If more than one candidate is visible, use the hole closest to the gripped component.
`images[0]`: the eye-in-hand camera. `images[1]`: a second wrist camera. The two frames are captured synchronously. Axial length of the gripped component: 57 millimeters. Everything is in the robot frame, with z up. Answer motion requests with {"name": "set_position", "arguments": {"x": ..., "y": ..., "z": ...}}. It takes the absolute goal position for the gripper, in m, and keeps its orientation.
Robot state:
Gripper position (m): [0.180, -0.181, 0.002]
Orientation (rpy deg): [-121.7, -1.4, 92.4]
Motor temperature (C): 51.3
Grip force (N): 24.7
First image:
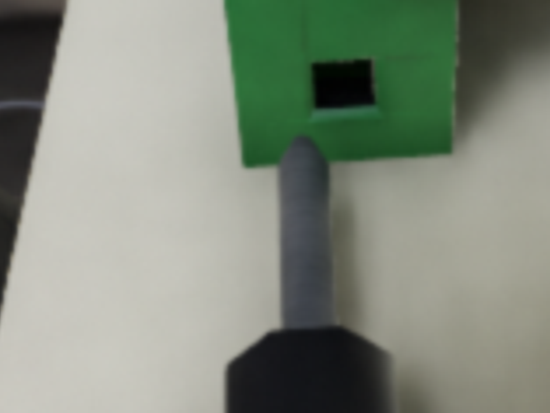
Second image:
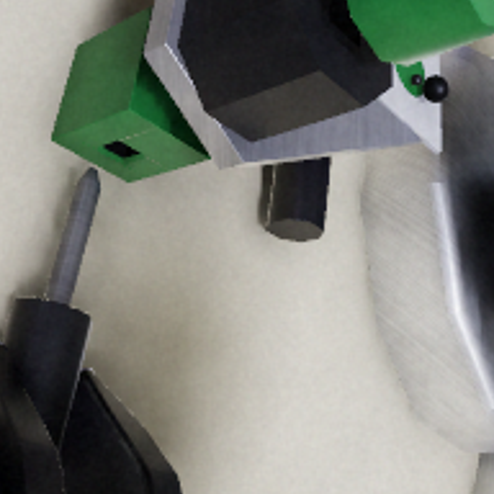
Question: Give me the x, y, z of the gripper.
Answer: [0.180, -0.181, 0.002]

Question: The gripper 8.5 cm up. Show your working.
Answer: Now at [0.180, -0.181, 0.002]
Move by [0.000, 0.000, 0.085]
x: 0.180 + 0.000 = 0.180
y: -0.181 + 0.000 = -0.181
z: 0.002 + 0.085 = 0.087
Answer: {"name": "set_position", "arguments": {"x": 0.180, "y": -0.181, "z": 0.087}}
